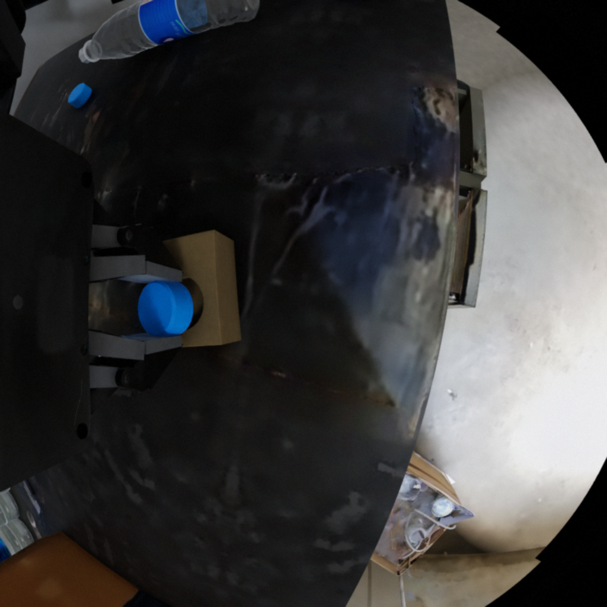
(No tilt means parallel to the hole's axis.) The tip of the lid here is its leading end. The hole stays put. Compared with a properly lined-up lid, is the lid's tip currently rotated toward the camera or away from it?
The tip is rotated 8° toward the camera.

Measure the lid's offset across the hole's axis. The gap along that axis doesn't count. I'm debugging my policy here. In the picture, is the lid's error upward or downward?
Downward

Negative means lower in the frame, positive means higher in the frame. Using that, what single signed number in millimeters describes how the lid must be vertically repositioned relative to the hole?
+3.0 mm
